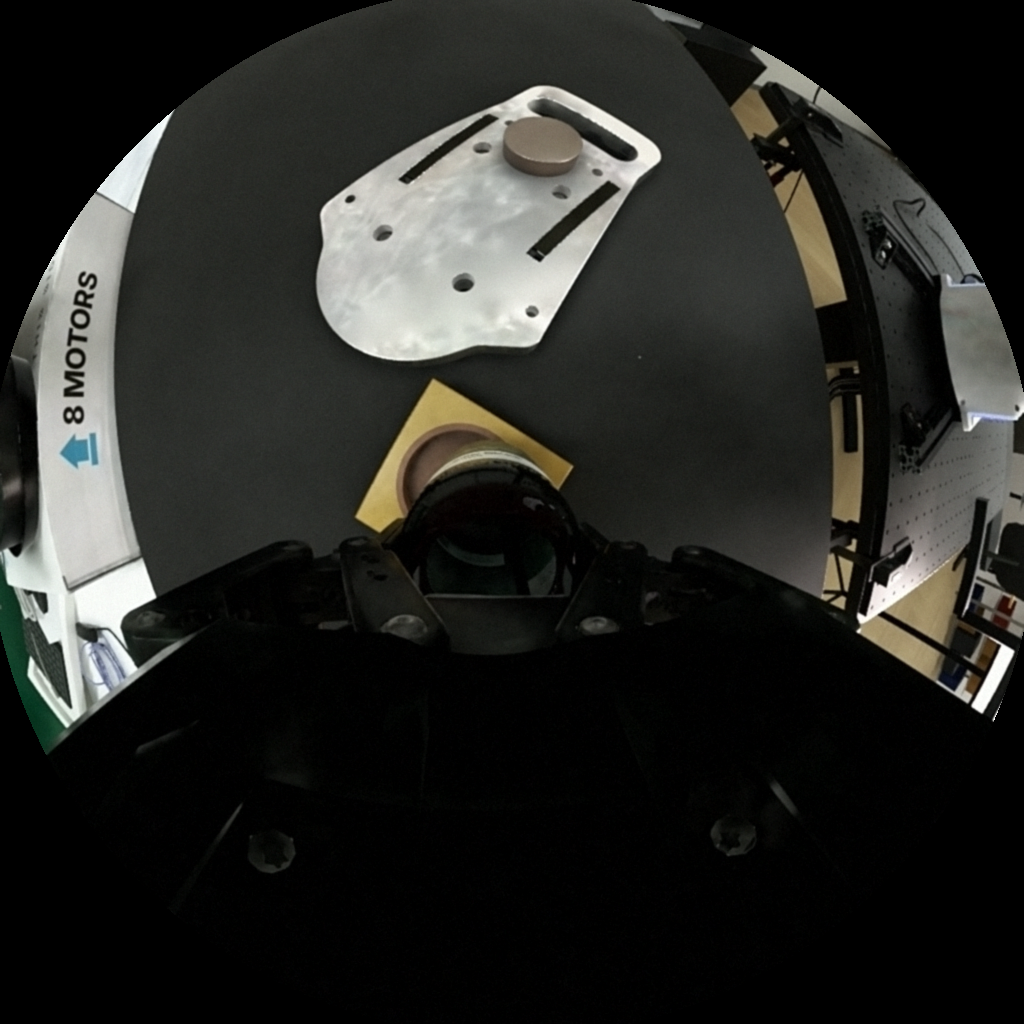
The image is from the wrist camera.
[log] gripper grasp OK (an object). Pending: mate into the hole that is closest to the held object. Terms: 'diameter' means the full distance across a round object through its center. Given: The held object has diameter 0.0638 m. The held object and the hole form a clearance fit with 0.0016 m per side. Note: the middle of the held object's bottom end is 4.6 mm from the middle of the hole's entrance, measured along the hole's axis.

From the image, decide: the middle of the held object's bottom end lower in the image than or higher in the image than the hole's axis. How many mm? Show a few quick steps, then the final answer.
Leading end at (488, 495), hole at (459, 488)
Gap along the axis ≈ 4.6 mm
Pushed straight in, it lands at (488, 494)
Its miss has a component of 6.5 px toward the bottom of the picture
Scale that way ≈ 1.71 px/mm
Offset = 6.5 / 1.71 = 3.8 mm
Final answer: Lower, 3.8 mm
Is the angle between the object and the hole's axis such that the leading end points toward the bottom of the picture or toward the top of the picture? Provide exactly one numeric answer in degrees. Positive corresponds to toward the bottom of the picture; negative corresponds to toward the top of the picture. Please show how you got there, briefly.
Leading end at (488, 495)
50 mm back along its center line: (489, 523)
If it were straight, that would be at (489, 514)
The difference has a component of 9.0 px toward the bottom of the picture
At about 2.25 px/mm, that's 9.0 / 2.25 = 4.0 mm
Its rear end leans asin(4.0 / 50) = 5° that way, so its leading end points toward the top of the picture
Final answer: -5
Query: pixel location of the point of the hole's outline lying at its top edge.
(458, 429)
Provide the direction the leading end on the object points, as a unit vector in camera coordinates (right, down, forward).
[-0.07, -0.29, 0.96]
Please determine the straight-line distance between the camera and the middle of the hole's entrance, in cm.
21.0 cm
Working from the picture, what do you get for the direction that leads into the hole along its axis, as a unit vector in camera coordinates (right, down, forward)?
[-0.07, -0.21, 0.98]
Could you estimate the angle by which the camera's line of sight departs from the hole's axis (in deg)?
9°
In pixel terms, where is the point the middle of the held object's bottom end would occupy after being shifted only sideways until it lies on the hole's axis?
(458, 489)
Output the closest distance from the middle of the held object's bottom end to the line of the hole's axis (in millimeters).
17.6 mm
